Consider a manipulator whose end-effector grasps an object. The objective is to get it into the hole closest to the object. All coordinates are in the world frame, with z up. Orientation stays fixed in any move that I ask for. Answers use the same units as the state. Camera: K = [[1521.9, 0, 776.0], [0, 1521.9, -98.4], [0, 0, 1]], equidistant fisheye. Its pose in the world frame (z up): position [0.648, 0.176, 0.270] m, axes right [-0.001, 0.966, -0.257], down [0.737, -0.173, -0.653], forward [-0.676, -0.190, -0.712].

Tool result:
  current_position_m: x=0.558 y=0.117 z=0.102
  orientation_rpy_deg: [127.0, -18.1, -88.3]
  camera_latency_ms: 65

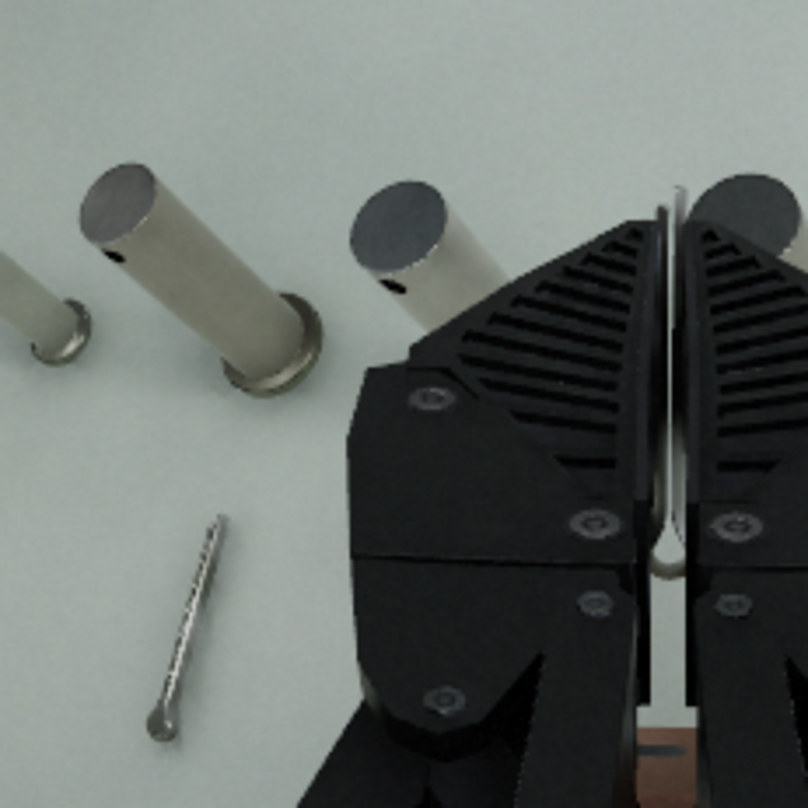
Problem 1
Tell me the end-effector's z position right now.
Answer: 0.102
